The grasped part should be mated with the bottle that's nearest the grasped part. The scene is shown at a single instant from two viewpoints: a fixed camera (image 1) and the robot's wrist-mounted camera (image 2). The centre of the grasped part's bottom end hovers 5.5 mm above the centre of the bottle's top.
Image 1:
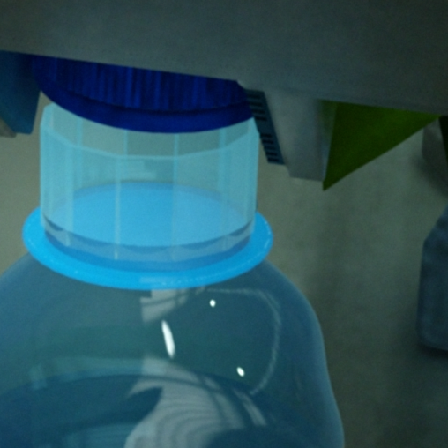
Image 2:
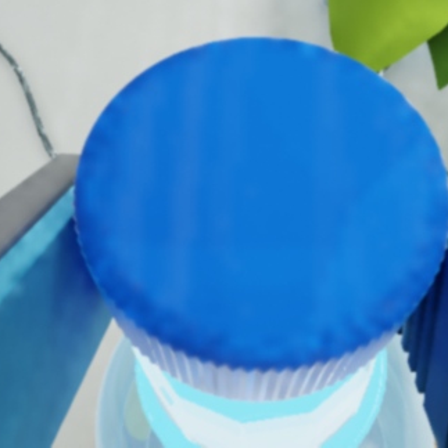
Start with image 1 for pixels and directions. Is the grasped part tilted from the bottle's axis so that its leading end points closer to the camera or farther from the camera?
Farther
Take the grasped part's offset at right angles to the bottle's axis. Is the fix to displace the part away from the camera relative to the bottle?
No
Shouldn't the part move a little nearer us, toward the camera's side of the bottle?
Yes
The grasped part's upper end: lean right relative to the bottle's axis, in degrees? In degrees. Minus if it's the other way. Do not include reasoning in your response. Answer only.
2
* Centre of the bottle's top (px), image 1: (149, 119)
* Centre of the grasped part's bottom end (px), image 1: (156, 76)
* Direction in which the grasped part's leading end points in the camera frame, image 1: [-0.04, 0.84, 0.53]
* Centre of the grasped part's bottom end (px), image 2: (256, 246)
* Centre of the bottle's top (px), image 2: (256, 297)
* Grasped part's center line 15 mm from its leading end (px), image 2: (261, 194)
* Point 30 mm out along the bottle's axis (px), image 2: (248, 164)
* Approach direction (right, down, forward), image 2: [0.04, 0.61, 0.79]
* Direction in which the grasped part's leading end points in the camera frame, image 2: [-0.02, 0.51, 0.86]
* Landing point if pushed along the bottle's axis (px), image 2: (257, 265)
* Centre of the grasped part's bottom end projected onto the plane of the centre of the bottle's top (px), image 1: (155, 108)
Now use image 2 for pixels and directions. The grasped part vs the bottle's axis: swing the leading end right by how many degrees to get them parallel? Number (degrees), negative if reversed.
3
